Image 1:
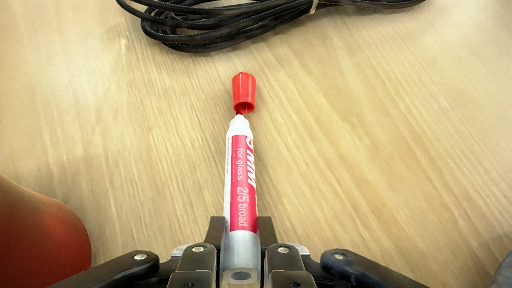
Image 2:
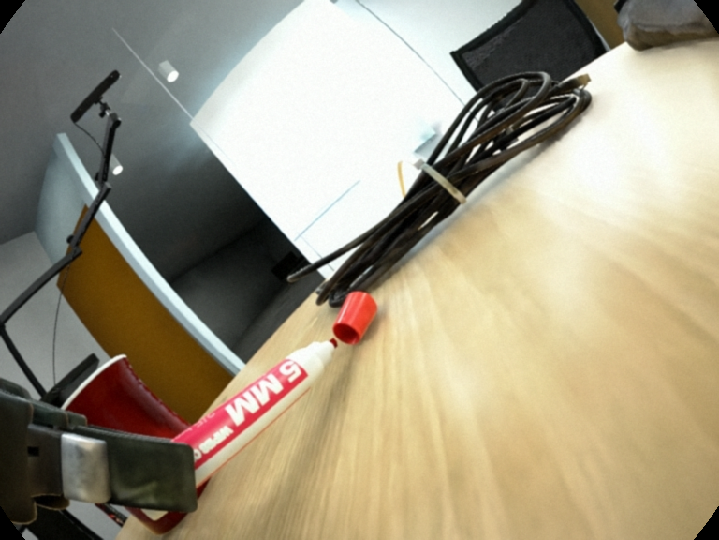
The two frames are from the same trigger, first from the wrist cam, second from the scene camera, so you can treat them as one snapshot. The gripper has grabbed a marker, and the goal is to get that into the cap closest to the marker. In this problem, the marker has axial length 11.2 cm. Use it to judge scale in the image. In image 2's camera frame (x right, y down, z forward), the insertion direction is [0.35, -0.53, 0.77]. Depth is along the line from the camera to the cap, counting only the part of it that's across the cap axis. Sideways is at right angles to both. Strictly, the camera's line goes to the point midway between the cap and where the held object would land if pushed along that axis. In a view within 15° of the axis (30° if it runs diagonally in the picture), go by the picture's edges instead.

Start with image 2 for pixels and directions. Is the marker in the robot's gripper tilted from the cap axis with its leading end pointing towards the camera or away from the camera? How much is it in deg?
Away, 6.0°

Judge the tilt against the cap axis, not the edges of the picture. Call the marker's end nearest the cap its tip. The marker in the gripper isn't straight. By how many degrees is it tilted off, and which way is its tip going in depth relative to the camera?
6.0°, tip away from the camera

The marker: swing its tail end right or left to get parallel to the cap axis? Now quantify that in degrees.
Right, 14.4°

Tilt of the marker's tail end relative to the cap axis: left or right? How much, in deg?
Left, 14.4°
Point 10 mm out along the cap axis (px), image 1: (244, 120)
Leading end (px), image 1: (238, 111)
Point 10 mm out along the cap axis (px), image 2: (338, 348)
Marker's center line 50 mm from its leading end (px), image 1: (238, 167)
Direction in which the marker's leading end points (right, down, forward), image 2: [0.52, -0.32, 0.79]

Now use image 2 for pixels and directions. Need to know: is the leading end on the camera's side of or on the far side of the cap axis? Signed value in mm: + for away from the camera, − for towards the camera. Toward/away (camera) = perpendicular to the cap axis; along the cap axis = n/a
3.1

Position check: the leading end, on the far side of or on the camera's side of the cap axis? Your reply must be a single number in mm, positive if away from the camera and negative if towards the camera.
3.1
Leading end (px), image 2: (335, 340)
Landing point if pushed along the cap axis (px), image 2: (338, 334)
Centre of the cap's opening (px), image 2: (346, 334)
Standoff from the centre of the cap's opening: 4.0 mm
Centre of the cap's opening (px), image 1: (244, 107)
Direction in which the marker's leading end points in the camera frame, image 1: [-0.04, -0.71, 0.70]

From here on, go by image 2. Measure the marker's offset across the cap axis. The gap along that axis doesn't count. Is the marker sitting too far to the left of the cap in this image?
Yes

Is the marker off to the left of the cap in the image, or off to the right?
It's off to the left.
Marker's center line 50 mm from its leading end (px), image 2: (262, 400)
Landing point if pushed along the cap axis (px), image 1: (238, 106)

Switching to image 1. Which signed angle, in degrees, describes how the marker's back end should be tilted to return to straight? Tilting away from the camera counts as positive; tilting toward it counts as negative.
+15.6°

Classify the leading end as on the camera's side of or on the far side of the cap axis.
Camera's side
